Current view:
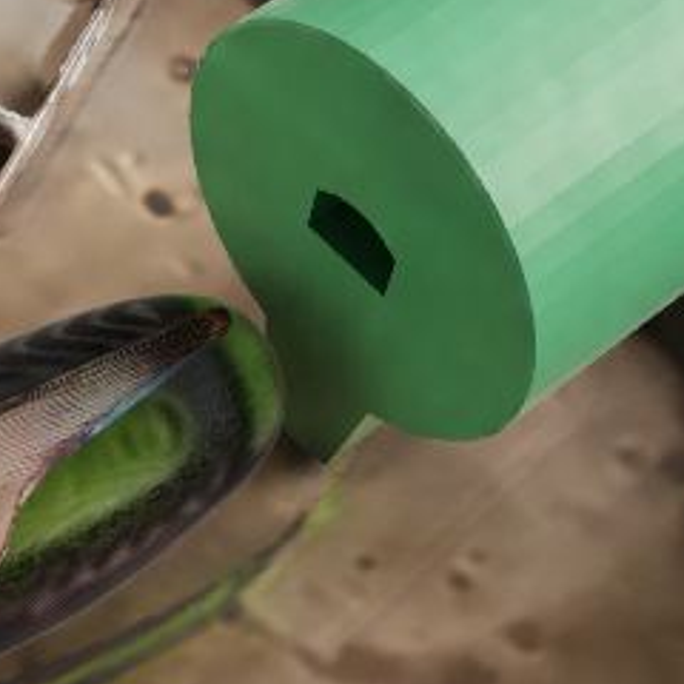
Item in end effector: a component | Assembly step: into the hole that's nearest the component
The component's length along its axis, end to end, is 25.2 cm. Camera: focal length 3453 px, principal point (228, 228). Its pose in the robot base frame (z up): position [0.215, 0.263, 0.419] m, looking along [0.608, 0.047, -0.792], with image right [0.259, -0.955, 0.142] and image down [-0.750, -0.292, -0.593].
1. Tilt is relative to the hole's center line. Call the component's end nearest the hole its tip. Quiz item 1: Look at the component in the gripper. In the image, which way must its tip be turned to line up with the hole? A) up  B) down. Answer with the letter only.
A
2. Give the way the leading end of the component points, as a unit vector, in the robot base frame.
[0.84, -0.54, -0.08]
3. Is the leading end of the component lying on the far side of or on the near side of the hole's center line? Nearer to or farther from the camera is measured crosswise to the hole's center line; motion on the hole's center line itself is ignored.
Far side
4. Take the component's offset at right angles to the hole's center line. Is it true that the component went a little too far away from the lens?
Yes
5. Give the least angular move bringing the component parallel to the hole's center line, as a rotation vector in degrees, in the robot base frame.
[-3, -4, 1]
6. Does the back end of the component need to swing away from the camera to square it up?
Yes
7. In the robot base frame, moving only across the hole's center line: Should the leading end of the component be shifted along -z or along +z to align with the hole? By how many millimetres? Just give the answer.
+z, 3.9 mm
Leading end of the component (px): (225, 315)
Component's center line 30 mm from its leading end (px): (39, 428)
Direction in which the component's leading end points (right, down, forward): [0.72, -0.42, 0.55]
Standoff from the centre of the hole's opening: 18.3 mm
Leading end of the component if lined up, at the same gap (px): (245, 311)
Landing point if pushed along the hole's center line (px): (332, 241)
